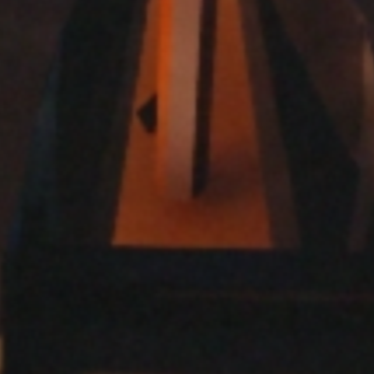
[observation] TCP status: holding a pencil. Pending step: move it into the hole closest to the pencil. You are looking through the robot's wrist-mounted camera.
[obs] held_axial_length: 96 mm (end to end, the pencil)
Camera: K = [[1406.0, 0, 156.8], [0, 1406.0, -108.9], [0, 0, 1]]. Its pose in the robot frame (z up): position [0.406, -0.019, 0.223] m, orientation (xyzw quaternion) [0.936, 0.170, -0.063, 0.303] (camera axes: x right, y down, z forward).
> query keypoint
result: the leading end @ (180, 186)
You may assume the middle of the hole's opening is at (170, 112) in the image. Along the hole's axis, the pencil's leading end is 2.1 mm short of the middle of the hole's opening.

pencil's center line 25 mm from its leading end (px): (188, 39)
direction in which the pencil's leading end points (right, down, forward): [-0.03, 0.84, 0.54]
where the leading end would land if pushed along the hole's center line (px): (182, 197)
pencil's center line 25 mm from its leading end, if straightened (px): (158, 40)
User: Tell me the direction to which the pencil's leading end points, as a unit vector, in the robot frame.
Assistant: [0.26, -0.96, 0.03]
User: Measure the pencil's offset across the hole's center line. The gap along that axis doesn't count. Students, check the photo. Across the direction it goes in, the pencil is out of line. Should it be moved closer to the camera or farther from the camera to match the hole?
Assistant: Farther
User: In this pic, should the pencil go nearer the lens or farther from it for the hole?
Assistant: Farther
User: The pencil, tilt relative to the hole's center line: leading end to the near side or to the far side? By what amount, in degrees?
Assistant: far side, 1 deg
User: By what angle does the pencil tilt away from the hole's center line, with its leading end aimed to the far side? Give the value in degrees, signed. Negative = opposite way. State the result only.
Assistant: 1
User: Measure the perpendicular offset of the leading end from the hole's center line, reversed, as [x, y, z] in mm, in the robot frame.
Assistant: [-4.9, -2.2, -16.5]
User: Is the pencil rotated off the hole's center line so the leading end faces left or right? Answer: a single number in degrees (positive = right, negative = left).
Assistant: -9
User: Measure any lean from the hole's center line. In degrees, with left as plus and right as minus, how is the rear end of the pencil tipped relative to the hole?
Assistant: -9°
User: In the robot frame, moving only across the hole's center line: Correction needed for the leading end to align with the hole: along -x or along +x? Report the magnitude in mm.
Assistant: -x, 4.9 mm
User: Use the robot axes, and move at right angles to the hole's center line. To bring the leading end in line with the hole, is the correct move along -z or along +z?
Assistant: -z
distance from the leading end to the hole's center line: 17.3 mm
